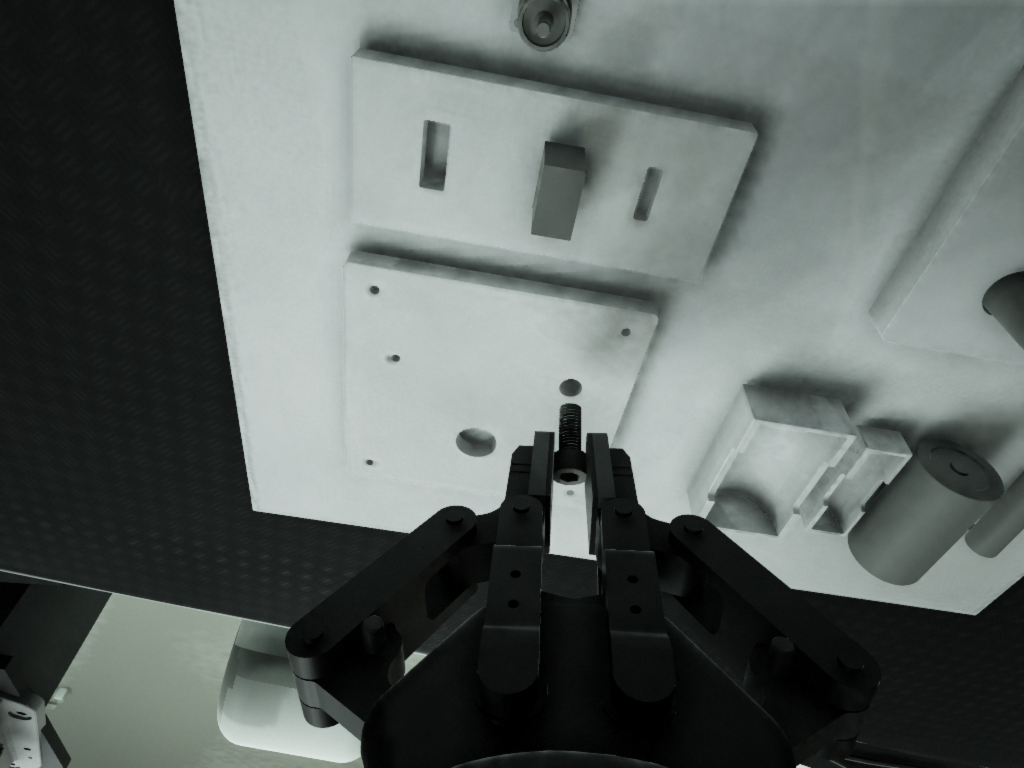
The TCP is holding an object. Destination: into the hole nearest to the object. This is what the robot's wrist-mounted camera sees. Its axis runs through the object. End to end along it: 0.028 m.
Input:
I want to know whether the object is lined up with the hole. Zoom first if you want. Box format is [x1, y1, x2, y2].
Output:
[500, 330, 660, 490]
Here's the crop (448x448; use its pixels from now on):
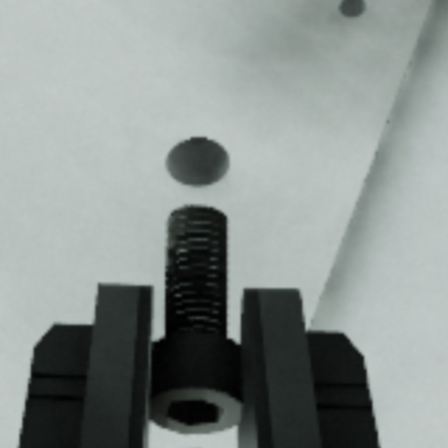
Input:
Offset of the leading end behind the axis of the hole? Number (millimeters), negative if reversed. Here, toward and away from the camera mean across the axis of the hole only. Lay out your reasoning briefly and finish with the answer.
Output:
Leading end at (197, 219), hole at (198, 162)
Gap along the axis ≈ 16.7 mm
Pushed straight in, it lands at (195, 136)
Its miss has a component of 26.9 px toward the viewer
Scale that way ≈ 5.57 px/mm
Offset = 26.9 / 5.57 = 4.8 mm
Answer: -4.8
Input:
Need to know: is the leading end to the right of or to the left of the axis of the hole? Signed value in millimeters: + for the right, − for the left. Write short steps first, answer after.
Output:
Leading end at (197, 219), hole at (198, 162)
Gap along the axis ≈ 16.7 mm
Pushed straight in, it lands at (195, 136)
Its miss has a component of 1.9 px to the left
Scale that way ≈ 7.33 px/mm
Offset = 1.9 / 7.33 = 0.3 mm
Answer: -0.3
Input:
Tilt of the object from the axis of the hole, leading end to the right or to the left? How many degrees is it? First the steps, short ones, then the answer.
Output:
Leading end at (197, 219)
20 mm back along its center line: (195, 355)
If it were straight, that would be at (199, 331)
The difference has a component of 4.2 px to the left
At about 8.25 px/mm, that's 4.2 / 8.25 = 0.5 mm
Its rear end leans asin(0.5 / 20) = 1° that way, so its leading end points to the right
Answer: 1° right
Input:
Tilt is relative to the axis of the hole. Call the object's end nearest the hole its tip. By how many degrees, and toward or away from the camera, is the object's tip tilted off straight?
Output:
14 degrees, toward the camera.
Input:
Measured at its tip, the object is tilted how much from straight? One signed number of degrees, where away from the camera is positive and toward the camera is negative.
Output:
-14°
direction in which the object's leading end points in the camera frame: [0.06, -0.82, 0.57]
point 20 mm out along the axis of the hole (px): (200, 263)
